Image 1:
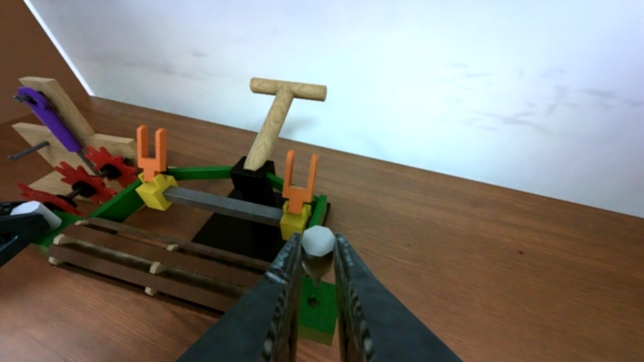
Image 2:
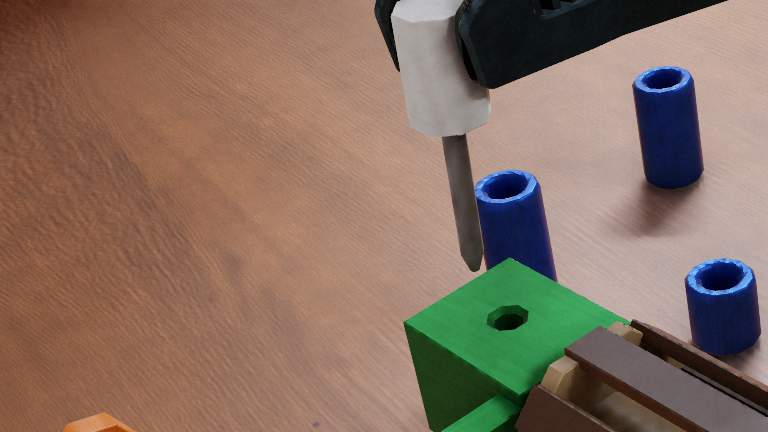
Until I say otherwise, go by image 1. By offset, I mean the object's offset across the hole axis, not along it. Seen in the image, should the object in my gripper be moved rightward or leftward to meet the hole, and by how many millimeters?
Leftward, 2 mm
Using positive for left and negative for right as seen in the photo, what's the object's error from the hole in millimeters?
-2 mm
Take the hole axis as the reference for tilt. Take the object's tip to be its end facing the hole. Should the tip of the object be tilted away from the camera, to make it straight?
No
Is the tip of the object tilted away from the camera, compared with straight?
Yes
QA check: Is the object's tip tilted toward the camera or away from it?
The tip is tilted 3° away from the camera.
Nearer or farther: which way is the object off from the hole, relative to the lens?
Farther
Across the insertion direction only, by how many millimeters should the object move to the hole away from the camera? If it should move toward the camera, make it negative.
-4 mm
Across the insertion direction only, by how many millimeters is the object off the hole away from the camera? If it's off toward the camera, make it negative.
+4 mm
